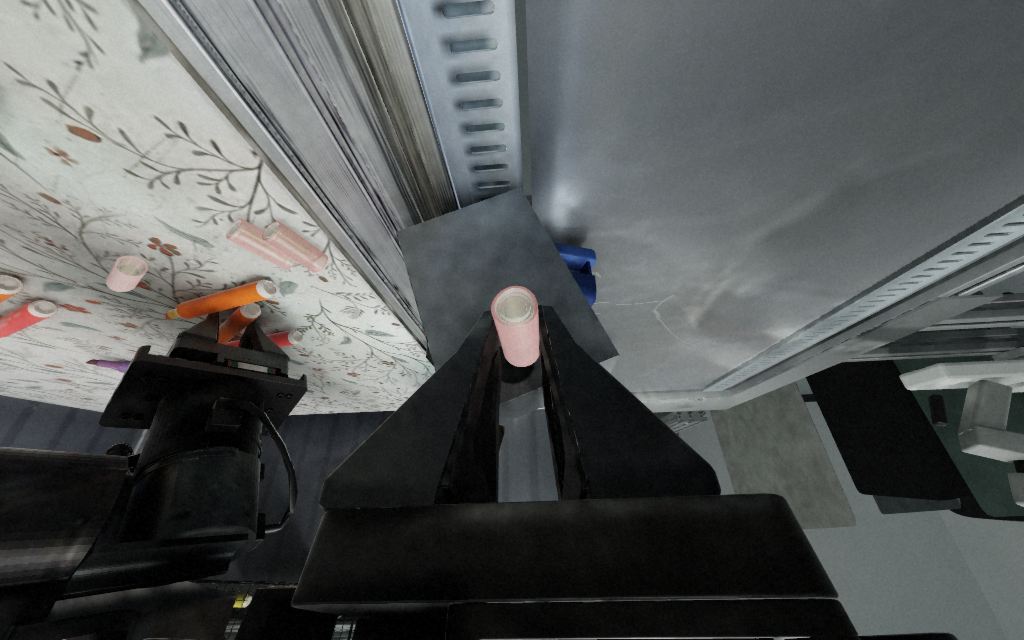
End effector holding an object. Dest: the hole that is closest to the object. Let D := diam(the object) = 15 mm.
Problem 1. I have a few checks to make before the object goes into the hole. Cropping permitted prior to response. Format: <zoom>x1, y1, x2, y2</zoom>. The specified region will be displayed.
<zoom>430, 250, 580, 400</zoom>
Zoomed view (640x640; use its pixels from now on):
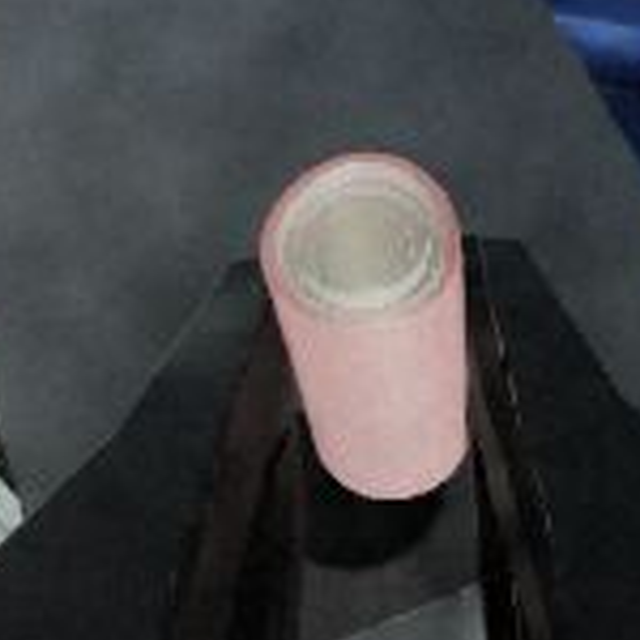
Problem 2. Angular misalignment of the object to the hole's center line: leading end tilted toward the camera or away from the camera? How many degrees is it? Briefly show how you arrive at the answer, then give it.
If it were straight, the object would be seen about 22° from end-on
It's seen about 24° from end-on
Its rear end leans 24 - 22 = 2° away from the camera, so its leading end points toward the camera
Answer: Toward, 2°
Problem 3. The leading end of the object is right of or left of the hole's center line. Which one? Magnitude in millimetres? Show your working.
Leading end at (391, 425), hole at (352, 478)
Gap along the axis ≈ 6.0 mm
Pushed straight in, it lands at (396, 448)
Its miss has a component of 49.5 px right
Scale that way ≈ 10.13 px/mm
Offset = 49.5 / 10.13 = 4.9 mm
Answer: Right, 4.9 mm
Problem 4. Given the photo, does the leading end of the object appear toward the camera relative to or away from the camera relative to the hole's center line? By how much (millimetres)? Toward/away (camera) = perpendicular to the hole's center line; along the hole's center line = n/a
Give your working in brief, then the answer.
Leading end at (391, 425), hole at (352, 478)
Gap along the axis ≈ 6.0 mm
Pushed straight in, it lands at (396, 448)
Its miss has a component of 18.6 px away from the camera
Scale that way ≈ 9.53 px/mm
Offset = 18.6 / 9.53 = 2.0 mm
Answer: Away, 2.0 mm
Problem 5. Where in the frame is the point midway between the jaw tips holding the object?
(376, 304)
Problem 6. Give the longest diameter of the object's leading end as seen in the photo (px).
157 px
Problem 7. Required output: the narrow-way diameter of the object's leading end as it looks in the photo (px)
144 px
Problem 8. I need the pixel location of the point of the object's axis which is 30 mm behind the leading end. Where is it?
(366, 269)
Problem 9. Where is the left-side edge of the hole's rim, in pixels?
(261, 501)
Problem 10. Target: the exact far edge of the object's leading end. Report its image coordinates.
(373, 357)
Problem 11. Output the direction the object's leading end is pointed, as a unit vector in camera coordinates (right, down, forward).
[0.09, 0.48, 0.87]
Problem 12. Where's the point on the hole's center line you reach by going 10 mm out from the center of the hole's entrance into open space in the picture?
(341, 441)
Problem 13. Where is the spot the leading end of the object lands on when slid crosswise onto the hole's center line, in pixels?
(346, 456)
